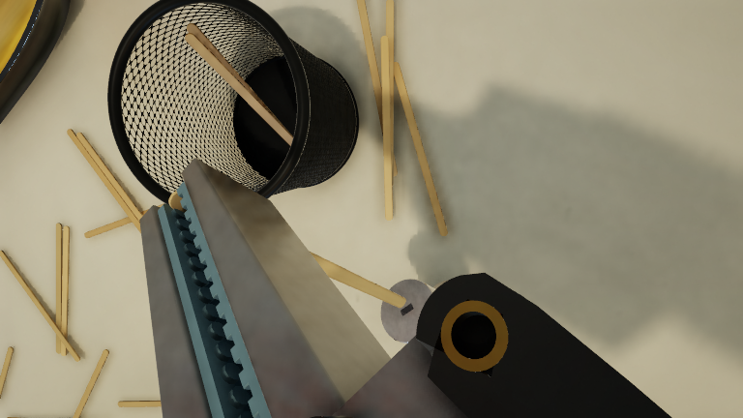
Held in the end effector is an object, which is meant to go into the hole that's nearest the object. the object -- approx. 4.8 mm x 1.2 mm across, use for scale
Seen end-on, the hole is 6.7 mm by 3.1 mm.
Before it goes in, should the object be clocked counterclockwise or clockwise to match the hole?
clockwise
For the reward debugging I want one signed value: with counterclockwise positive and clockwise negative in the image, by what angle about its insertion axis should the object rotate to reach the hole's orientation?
-25°
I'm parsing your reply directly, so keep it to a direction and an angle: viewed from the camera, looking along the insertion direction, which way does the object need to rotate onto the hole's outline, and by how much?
clockwise 25°
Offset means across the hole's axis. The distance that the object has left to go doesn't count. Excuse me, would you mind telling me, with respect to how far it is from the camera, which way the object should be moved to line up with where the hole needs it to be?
Farther from the camera
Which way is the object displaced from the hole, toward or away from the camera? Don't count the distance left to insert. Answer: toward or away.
toward
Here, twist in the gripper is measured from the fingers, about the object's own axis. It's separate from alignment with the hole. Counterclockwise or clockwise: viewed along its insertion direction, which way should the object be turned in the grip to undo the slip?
It should be turned clockwise in the grip.
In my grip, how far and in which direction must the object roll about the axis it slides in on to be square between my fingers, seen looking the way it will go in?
14° clockwise
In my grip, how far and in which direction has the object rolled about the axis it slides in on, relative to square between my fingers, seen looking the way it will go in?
14° counterclockwise
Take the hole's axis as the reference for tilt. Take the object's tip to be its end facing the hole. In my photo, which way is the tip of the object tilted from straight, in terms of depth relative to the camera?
Away from the camera
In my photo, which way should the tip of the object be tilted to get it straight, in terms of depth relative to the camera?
Toward the camera
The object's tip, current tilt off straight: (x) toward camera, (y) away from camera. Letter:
y
